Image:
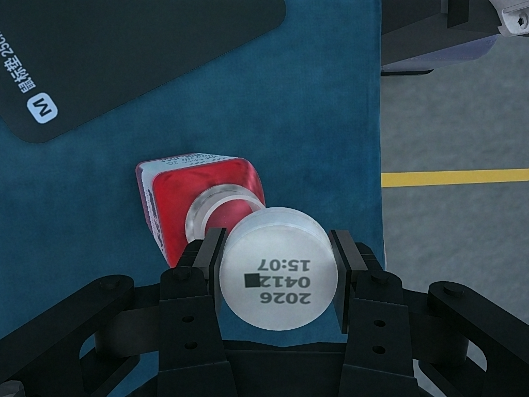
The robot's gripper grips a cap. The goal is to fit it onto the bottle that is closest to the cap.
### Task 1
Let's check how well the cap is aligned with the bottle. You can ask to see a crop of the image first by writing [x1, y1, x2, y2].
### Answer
[180, 120, 400, 340]
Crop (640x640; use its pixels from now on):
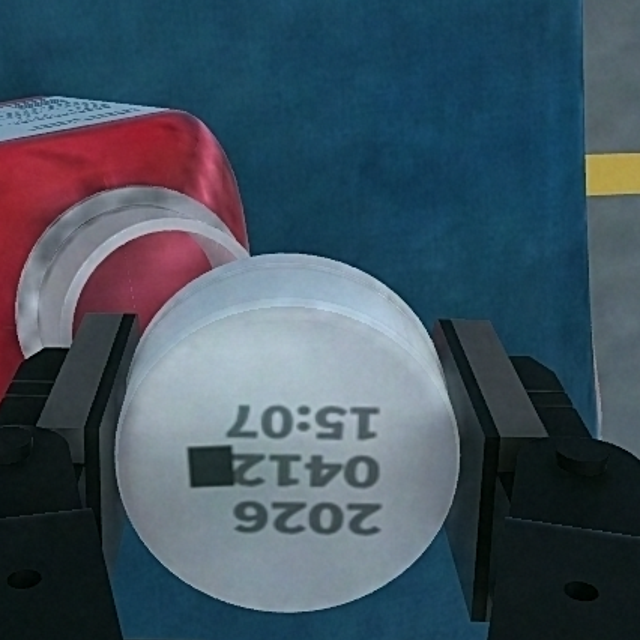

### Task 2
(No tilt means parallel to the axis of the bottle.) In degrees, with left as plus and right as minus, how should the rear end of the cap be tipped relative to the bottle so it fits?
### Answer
-22°

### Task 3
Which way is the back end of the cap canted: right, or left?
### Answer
It's canted left.

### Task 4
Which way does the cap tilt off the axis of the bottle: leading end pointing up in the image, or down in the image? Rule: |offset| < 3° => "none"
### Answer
Up

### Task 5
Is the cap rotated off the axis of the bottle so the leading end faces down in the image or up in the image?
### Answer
Up

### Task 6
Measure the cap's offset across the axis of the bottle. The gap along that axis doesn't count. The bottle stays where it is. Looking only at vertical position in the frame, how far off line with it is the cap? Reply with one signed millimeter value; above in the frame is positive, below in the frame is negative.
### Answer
-2.8 mm

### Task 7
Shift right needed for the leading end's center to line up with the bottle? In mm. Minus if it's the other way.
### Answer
-4.2

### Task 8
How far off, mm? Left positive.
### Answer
-4.2 mm
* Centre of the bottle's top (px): [168, 327]
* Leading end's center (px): [285, 403]
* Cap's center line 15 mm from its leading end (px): [286, 459]
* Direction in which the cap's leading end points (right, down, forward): [0.02, -0.28, 0.96]
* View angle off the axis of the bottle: 21°

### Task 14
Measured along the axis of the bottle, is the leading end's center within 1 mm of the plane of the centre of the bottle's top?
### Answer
No
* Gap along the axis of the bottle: 35.5 mm
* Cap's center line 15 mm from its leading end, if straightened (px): [336, 437]
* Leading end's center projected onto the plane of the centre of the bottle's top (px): [195, 343]
